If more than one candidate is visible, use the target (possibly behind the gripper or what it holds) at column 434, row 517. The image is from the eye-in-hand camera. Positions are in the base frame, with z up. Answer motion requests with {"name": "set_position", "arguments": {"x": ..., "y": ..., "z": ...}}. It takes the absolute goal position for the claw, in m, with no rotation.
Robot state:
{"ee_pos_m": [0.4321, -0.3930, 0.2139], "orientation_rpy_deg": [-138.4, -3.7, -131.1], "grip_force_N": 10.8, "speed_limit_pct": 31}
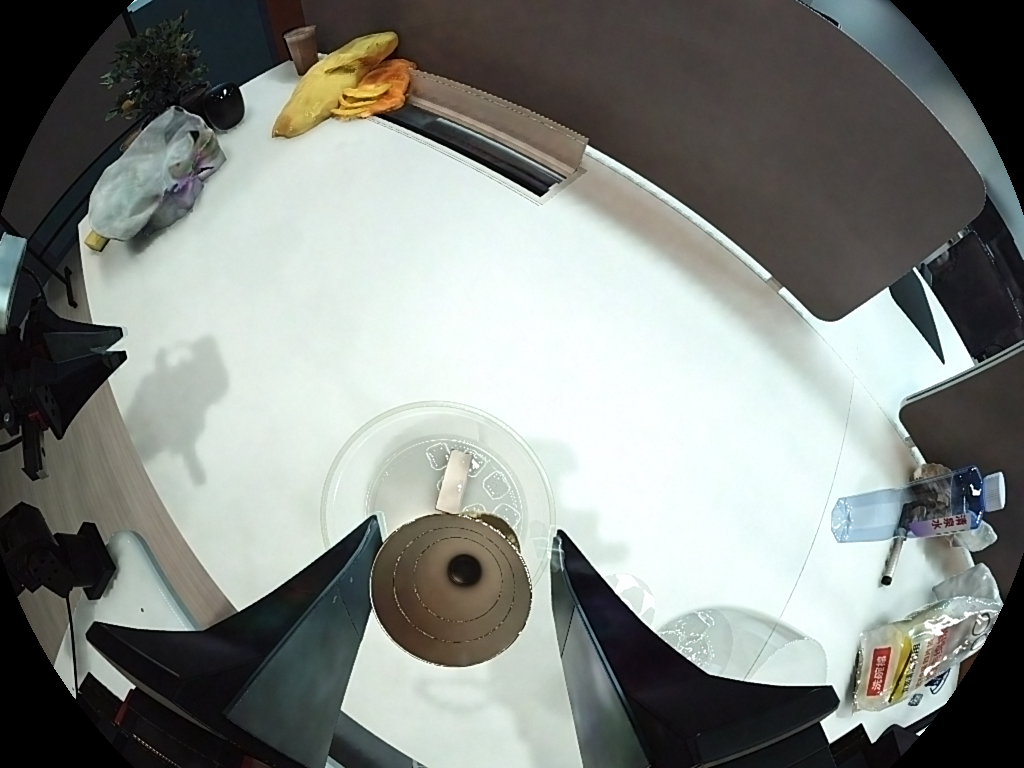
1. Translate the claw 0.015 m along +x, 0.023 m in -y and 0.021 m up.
{"name": "set_position", "arguments": {"x": 0.4471, "y": -0.4160, "z": 0.2349}}
